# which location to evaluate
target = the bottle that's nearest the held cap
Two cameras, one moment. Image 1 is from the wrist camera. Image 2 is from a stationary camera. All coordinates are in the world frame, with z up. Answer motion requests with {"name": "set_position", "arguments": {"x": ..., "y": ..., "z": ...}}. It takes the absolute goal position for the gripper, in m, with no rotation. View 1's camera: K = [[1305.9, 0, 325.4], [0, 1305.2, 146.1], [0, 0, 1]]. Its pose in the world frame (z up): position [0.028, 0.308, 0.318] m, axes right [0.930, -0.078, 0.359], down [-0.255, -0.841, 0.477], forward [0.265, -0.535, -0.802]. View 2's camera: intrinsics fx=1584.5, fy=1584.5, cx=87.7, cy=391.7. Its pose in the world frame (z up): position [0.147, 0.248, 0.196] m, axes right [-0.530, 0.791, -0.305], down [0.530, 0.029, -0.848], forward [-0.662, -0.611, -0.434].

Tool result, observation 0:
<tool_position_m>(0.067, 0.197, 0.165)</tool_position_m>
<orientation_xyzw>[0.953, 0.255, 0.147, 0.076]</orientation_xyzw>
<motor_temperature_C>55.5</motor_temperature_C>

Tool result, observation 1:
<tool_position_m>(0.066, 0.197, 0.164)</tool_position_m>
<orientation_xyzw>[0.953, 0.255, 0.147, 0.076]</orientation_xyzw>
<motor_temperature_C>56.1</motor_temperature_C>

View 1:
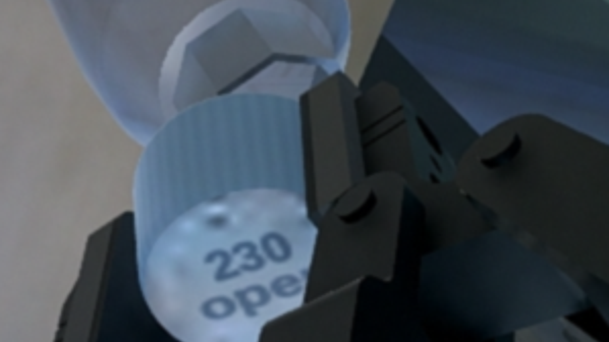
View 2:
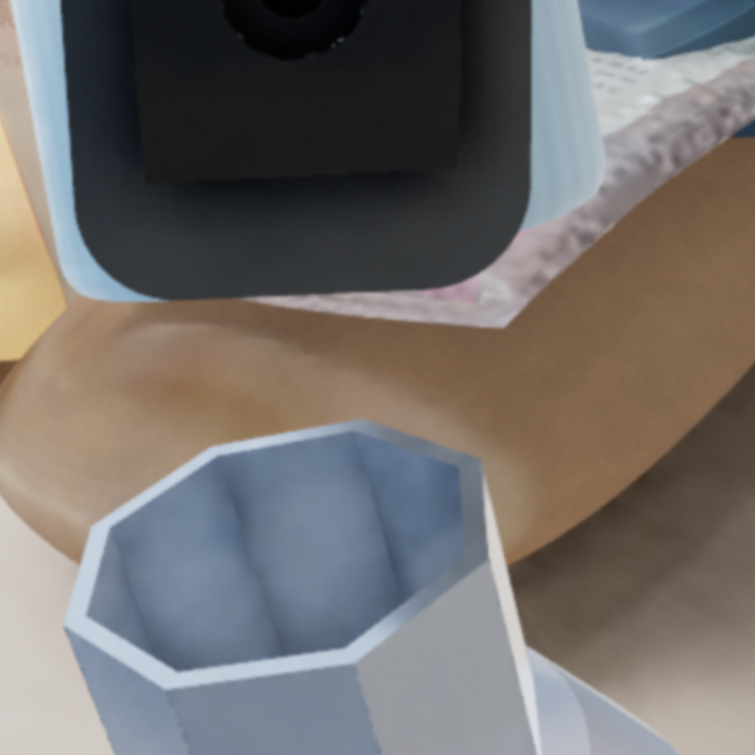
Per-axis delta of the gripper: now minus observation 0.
(-0.001, 0.000, -0.001)

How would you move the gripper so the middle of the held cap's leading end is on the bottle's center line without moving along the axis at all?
{"name": "set_position", "arguments": {"x": 0.078, "y": 0.194, "z": 0.164}}
